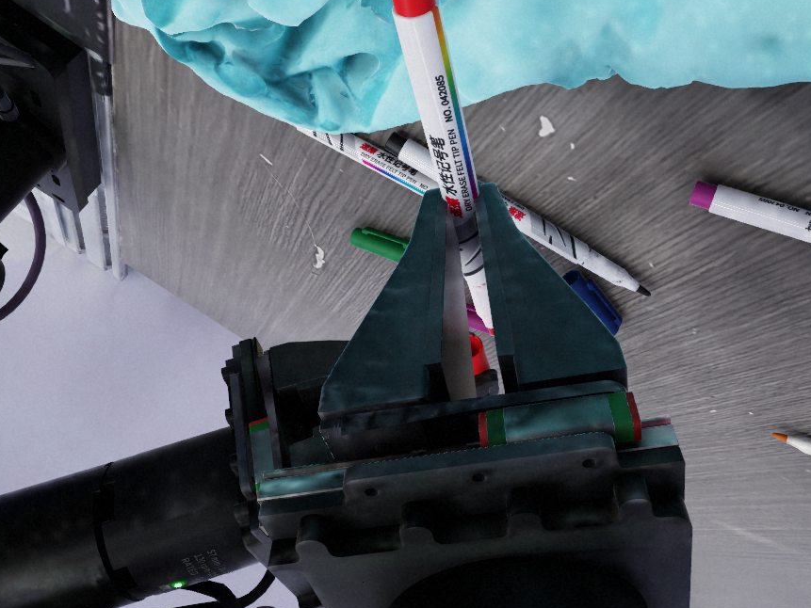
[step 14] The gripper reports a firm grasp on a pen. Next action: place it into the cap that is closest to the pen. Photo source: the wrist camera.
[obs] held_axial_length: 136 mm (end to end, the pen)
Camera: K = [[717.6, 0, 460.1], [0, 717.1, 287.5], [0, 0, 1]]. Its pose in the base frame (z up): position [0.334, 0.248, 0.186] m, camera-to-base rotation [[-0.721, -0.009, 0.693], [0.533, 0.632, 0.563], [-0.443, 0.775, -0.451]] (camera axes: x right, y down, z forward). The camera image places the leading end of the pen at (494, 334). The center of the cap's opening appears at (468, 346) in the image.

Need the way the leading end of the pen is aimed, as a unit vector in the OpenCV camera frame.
[0.16, 0.59, 0.79]
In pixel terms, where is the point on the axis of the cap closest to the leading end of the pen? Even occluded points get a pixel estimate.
(465, 337)
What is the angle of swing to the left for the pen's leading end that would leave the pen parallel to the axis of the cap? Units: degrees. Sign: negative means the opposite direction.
0
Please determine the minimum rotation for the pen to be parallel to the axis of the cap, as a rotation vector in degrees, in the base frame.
[0, 0, 0]
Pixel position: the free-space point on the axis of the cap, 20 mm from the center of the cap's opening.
(458, 315)
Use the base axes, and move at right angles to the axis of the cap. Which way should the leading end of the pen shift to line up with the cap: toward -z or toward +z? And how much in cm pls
0.47 cm +z
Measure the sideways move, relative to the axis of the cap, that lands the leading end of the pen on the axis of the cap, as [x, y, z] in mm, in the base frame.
[8.2, -4.0, 4.7]
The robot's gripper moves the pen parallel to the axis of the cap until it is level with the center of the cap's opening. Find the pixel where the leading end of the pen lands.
(496, 343)
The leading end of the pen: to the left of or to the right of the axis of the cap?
Right
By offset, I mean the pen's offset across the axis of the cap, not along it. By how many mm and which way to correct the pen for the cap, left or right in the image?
10.1 mm left
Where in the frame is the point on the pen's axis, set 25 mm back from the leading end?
(484, 293)
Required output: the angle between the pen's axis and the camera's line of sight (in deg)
34
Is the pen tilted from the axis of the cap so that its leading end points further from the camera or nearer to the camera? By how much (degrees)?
0°
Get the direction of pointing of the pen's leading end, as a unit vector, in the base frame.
[0.42, 0.91, 0.03]
